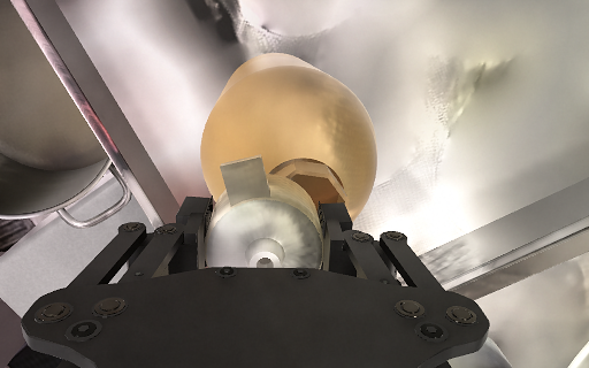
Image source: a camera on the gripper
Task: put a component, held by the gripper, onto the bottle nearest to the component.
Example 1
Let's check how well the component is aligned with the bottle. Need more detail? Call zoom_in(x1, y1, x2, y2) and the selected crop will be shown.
zoom_in(150, 70, 440, 360)
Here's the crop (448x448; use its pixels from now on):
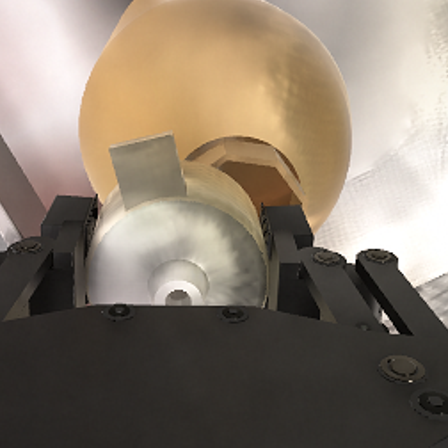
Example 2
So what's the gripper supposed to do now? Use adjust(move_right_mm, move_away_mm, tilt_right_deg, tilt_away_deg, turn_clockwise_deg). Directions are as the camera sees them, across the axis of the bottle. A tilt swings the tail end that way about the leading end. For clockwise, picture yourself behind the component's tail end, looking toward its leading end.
adjust(14.7, -1.1, 0, -1, 0)
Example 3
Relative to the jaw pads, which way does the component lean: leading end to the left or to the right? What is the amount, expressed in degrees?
left, 1 deg
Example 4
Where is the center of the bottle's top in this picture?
(241, 218)
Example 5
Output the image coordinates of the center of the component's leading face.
(178, 237)
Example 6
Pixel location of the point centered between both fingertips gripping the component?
(179, 231)
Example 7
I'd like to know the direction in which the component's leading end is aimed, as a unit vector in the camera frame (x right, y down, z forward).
[-0.06, -0.33, 0.94]
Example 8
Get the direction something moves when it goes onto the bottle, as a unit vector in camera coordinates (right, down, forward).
[-0.06, -0.31, 0.95]
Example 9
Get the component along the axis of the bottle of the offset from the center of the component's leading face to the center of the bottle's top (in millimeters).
4.1 mm
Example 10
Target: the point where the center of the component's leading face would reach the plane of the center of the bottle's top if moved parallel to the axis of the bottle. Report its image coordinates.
(178, 230)
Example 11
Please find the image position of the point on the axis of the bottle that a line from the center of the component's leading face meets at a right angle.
(243, 224)
